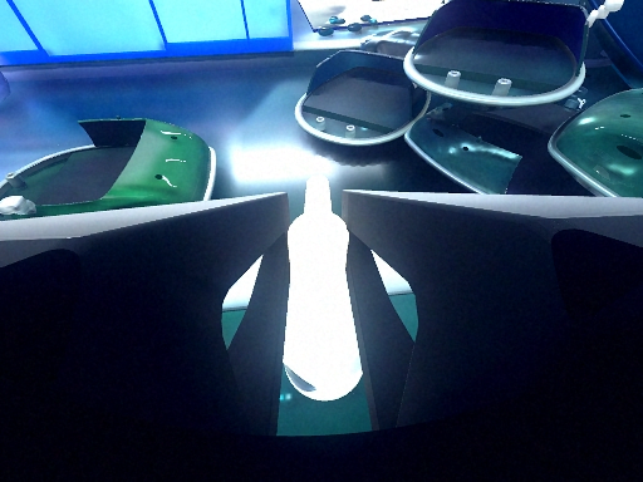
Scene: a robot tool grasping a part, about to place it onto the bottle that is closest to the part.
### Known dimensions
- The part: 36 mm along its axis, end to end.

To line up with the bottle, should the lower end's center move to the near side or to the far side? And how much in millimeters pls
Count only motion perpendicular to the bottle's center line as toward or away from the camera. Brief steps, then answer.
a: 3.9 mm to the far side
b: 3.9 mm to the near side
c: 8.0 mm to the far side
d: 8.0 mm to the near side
Lower end at (318, 271), bottle at (327, 299)
Gap along the axis ≈ 25.5 mm
Pushed straight on, it lands at (319, 308)
Its miss has a component of 9.3 px to the near side
Scale that way ≈ 2.37 px/mm
Offset = 9.3 / 2.37 = 3.9 mm
Final answer: a
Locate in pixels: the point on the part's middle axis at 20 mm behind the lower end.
(316, 228)
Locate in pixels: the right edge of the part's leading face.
(345, 271)
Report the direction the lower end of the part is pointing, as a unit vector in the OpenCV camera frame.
[0.02, 0.64, 0.76]
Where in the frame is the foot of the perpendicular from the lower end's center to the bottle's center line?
(327, 261)
